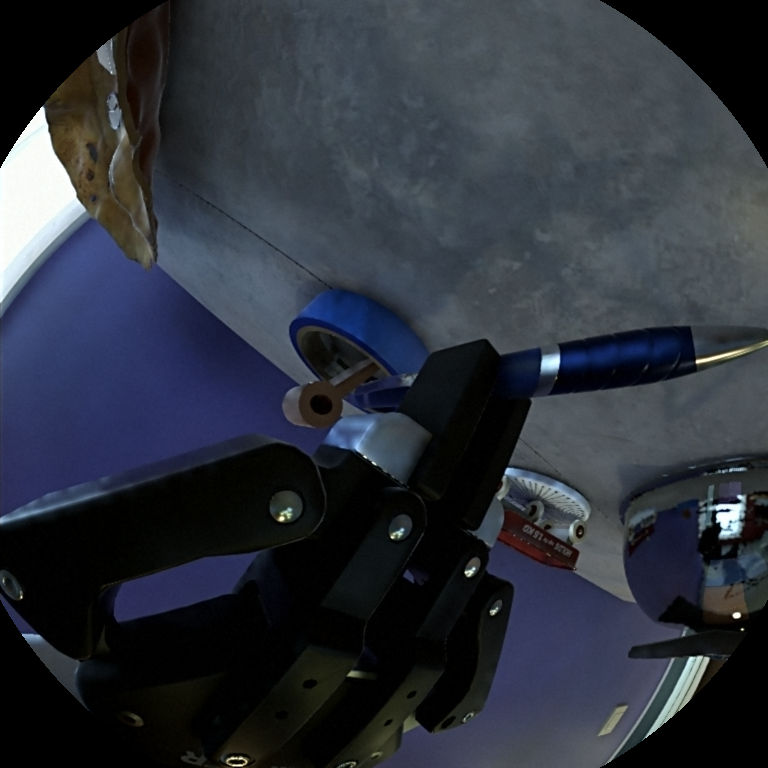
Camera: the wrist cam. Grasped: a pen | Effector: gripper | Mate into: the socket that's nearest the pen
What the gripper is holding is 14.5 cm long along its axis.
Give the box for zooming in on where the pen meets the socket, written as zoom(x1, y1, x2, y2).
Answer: zoom(270, 320, 400, 450)
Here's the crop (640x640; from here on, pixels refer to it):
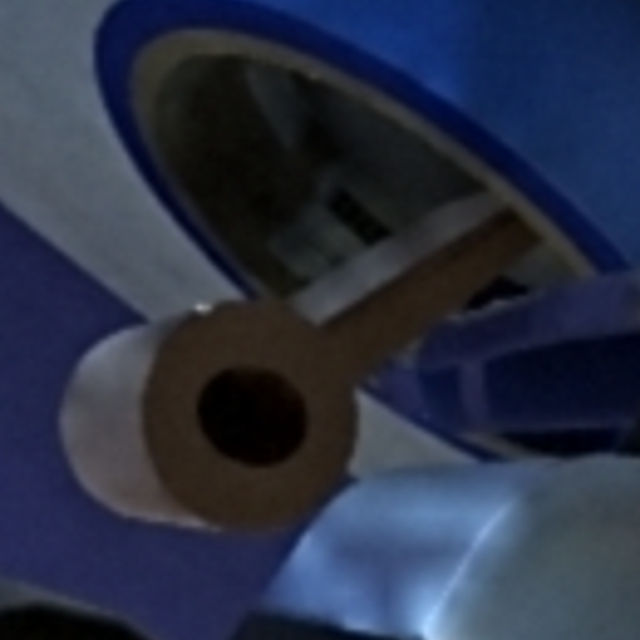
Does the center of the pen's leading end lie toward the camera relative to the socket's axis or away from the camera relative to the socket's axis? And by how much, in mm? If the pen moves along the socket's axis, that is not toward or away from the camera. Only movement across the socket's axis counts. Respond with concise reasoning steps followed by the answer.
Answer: Leading end at [401, 383], socket at [253, 415]
Gap along the axis ≈ 28.9 mm
Pushed straight in, it lands at [291, 395]
Its miss has a component of 39.6 px away from the camera
Scale that way ≈ 8.34 px/mm
Offset = 39.6 / 8.34 = 4.7 mm
Answer: away, 4.7 mm
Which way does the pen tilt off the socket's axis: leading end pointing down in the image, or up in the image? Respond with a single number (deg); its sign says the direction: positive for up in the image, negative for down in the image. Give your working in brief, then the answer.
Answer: Leading end at [401, 383]
30 mm back along its center line: [569, 361]
If it were straight, that would be at [567, 366]
The difference has a component of 4.6 px up in the image
At about 12.9 px/mm, that's 4.6 / 12.9 = 0.4 mm
Its tail end leans asin(0.4 / 30) = 1° that way, so its leading end points down in the image
Answer: -1
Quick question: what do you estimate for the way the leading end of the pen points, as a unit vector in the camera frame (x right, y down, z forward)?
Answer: [-0.53, 0.10, 0.84]
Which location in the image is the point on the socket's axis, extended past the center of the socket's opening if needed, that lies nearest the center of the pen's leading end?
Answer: [357, 408]
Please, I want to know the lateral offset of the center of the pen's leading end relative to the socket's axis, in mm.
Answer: 5.1 mm
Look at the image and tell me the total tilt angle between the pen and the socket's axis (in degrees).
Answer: 1°
